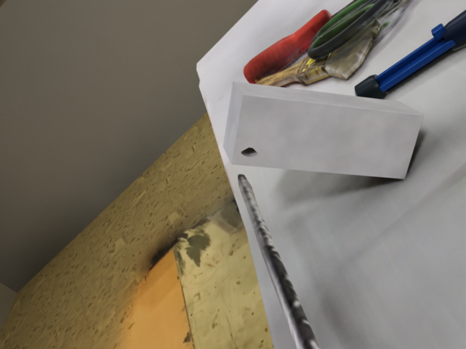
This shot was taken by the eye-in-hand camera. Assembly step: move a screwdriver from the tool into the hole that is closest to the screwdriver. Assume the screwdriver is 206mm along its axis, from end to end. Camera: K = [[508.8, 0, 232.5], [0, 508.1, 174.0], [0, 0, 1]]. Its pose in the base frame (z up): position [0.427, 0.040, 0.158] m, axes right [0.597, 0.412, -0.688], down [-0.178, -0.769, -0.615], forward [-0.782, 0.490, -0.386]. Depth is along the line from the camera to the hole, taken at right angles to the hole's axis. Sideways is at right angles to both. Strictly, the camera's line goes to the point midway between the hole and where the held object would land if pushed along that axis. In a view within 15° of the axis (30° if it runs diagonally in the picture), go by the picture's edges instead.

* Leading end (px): (240, 175)
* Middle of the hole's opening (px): (249, 152)
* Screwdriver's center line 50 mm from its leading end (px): (260, 227)
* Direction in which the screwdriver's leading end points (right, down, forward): [-0.12, -0.37, 0.92]
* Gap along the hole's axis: 10 mm
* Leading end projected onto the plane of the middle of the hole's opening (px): (236, 166)
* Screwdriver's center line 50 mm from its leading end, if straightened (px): (267, 228)
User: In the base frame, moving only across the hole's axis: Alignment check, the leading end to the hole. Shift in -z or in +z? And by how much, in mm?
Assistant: +z, 1 mm
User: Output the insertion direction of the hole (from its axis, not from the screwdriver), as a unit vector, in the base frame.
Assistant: [-0.75, 0.67, 0.00]
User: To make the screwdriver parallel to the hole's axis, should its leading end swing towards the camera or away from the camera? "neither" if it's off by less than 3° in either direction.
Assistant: neither
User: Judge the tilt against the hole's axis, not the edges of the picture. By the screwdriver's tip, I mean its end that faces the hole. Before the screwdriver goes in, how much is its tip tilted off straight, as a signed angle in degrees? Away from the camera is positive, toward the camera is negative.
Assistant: +2°
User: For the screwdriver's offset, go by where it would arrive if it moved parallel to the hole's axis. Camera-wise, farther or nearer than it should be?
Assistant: Farther
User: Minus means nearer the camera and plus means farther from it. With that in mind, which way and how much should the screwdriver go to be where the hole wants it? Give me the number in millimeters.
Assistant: -3 mm
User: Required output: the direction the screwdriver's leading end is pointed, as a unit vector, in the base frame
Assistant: [-0.73, 0.68, -0.04]
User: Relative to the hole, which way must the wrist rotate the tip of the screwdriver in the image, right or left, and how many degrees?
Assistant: Left, 2 degrees
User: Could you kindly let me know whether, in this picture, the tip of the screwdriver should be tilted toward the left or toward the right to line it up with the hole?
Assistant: The tip should be tilted toward the left.
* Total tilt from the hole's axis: 3°
